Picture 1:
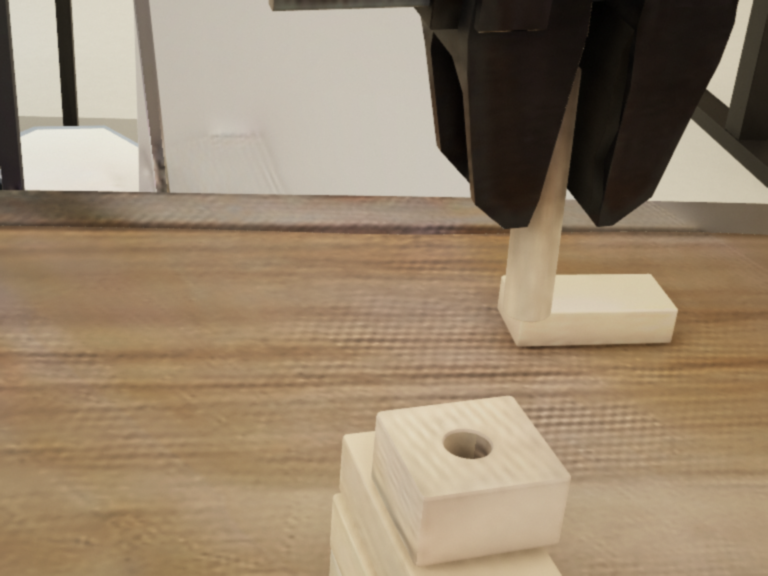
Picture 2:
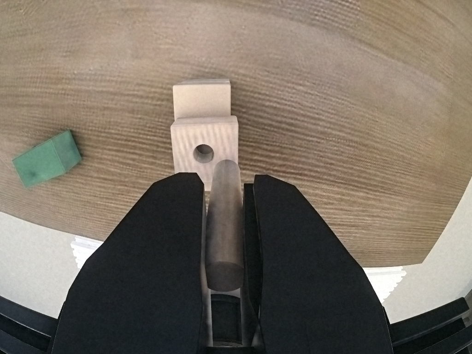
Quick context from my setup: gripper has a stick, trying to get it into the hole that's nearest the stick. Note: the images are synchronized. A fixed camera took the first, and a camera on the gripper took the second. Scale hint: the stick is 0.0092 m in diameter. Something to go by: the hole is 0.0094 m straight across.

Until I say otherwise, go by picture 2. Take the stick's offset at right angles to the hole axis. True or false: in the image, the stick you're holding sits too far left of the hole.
False

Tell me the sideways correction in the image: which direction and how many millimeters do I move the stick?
Left, 9.9 mm

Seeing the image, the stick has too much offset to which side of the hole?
The right

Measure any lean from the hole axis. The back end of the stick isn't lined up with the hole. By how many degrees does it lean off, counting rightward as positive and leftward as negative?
-2°

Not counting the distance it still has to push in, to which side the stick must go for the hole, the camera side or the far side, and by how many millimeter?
To the far side, 5.1 mm.

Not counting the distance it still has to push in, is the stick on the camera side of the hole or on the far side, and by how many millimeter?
On the camera side, 5.1 mm.
